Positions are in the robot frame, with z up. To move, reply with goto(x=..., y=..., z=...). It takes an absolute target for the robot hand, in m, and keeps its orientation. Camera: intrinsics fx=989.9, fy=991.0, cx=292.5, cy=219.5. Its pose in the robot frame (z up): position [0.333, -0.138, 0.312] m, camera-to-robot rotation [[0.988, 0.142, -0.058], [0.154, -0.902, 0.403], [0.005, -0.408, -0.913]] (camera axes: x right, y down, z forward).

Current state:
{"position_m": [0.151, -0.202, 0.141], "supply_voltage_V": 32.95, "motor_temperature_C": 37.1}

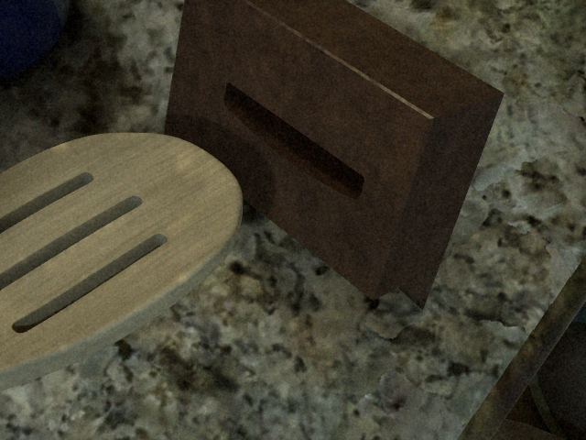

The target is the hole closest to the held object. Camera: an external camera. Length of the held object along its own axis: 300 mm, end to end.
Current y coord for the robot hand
-0.202 m

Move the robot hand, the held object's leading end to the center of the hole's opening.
goto(x=0.167, y=-0.183, z=0.121)
